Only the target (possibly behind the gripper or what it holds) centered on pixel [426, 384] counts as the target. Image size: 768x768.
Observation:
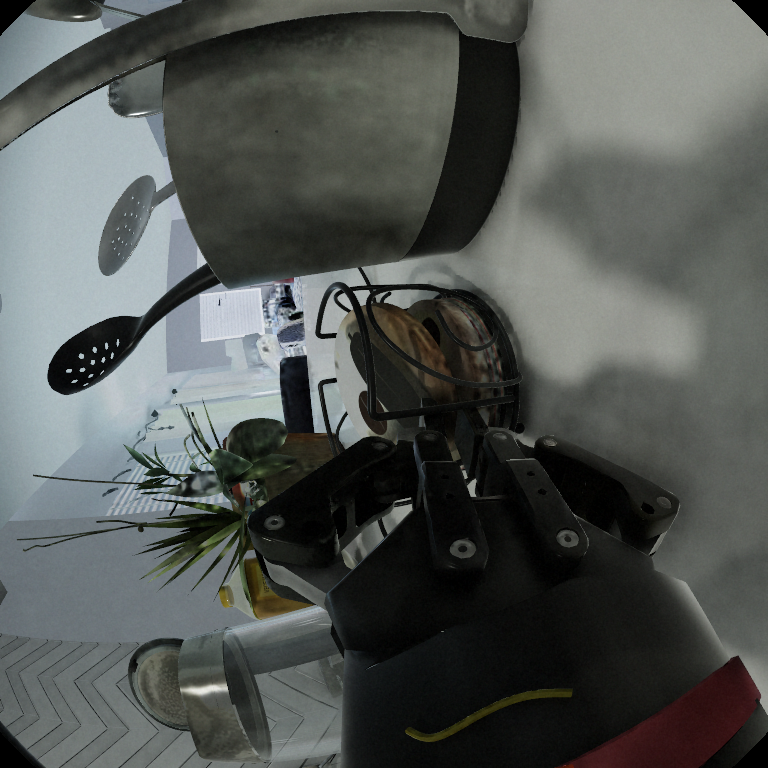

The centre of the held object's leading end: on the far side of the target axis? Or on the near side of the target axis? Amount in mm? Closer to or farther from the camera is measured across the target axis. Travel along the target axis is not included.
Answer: 0.8 mm to the far side
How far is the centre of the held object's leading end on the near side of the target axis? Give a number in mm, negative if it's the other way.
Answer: -0.8
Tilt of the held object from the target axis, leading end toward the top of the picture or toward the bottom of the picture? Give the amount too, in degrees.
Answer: 11.6° up
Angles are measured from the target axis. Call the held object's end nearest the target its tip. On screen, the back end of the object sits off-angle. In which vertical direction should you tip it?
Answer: Up
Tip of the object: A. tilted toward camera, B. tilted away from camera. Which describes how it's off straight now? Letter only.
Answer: B
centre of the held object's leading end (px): [393, 388]
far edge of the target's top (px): [394, 388]
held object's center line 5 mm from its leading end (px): [386, 391]
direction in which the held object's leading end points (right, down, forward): [0.78, -0.31, 0.54]
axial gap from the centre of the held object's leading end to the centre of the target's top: 20.8 mm
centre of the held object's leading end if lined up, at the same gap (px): [394, 388]
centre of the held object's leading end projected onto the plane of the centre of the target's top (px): [425, 383]
